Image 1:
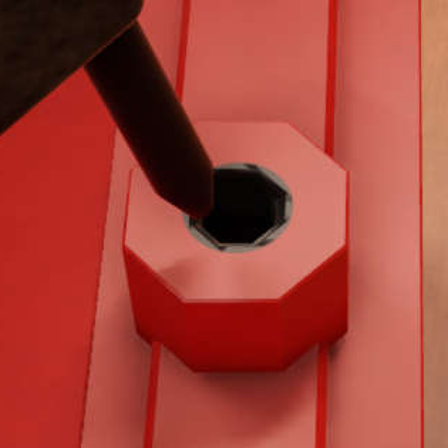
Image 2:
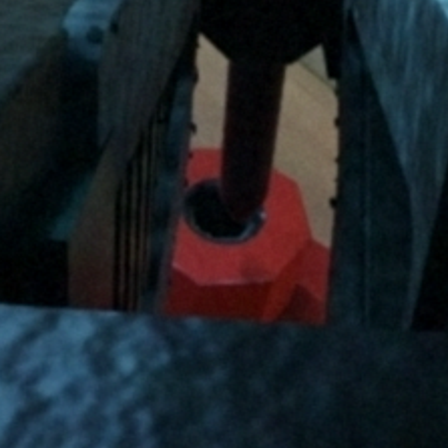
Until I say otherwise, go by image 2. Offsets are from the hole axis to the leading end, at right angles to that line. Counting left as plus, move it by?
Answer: 2.2 mm
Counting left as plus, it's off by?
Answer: -2.2 mm
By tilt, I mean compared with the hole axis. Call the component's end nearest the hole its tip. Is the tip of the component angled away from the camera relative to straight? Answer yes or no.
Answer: yes
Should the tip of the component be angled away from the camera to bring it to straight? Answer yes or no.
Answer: no
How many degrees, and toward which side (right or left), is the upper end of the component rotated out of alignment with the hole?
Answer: 6° to the left
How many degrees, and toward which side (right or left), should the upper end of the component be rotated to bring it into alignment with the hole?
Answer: 6° to the right
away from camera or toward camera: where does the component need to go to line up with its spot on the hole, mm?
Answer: away from camera, 4.2 mm
